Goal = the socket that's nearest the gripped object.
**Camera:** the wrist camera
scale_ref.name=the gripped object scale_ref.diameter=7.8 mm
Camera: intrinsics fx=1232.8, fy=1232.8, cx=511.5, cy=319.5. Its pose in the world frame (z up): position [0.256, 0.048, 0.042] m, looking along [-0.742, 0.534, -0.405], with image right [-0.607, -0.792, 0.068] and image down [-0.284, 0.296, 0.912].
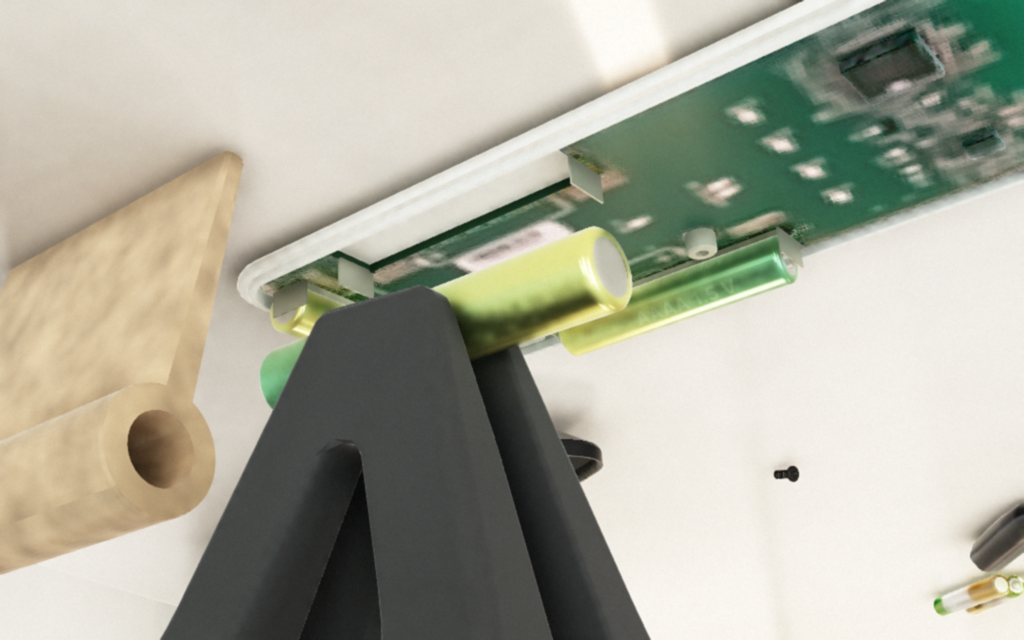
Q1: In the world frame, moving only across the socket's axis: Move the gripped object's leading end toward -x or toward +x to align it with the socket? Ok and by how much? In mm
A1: +x, 1.2 mm
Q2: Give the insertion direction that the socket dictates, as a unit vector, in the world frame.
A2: [0.00, 1.00, 0.00]
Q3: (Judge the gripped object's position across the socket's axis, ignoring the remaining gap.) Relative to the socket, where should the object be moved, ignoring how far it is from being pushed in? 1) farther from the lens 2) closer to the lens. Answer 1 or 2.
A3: 2
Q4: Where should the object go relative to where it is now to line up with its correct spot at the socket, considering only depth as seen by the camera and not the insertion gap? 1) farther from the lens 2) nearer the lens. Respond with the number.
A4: 2
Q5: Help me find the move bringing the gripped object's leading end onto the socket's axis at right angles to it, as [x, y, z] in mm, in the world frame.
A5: [1.2, 0.0, 2.6]
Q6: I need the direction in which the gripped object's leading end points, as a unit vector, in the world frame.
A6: [0.01, 1.00, -0.01]
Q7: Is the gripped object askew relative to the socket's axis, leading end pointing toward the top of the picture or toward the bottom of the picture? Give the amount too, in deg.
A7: up, 1°
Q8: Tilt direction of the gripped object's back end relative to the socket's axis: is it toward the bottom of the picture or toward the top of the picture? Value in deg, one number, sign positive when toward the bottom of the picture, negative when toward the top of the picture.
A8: 1
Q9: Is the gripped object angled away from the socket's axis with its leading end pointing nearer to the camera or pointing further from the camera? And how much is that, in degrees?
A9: 0°
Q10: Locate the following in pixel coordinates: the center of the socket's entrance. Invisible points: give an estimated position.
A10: (161, 448)
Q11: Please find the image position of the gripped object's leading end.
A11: (279, 387)
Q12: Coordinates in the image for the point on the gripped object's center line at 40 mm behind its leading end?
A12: (597, 271)
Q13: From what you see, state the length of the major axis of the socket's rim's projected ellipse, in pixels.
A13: 81 px
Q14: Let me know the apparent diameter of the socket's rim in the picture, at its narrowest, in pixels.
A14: 64 px
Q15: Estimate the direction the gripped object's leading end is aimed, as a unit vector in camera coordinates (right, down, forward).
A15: [-0.80, 0.28, 0.53]
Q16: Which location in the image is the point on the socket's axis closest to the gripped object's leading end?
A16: (270, 407)
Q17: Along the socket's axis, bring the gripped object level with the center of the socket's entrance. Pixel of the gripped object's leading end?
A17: (170, 428)
